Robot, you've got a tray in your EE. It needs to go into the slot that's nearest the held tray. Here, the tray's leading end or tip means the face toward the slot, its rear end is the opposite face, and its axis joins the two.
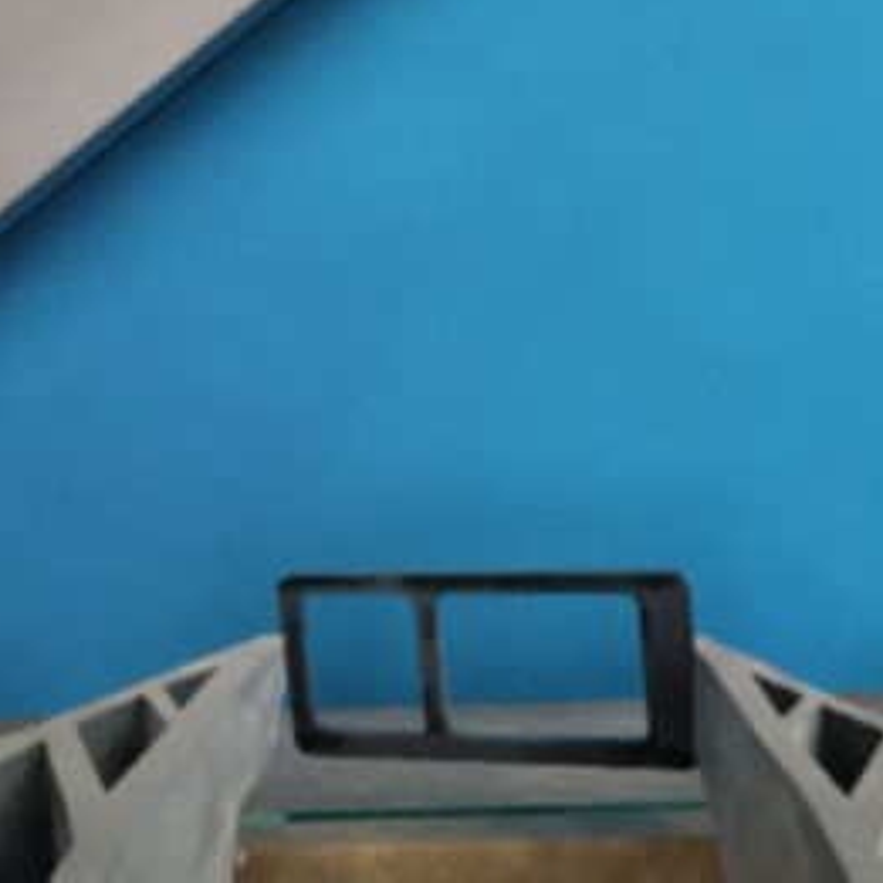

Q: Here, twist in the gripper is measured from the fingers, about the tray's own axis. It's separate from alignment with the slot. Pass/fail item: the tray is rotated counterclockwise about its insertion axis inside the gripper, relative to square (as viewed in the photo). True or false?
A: False
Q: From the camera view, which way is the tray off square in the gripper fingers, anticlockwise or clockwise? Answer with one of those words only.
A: clockwise
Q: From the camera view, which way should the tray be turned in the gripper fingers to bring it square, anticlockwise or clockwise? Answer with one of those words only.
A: anticlockwise
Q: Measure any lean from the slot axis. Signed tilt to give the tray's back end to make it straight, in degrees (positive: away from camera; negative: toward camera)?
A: +10°
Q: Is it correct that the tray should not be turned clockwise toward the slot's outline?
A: Yes
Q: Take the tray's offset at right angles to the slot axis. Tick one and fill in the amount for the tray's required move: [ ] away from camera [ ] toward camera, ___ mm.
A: Away from camera, 2.6 mm
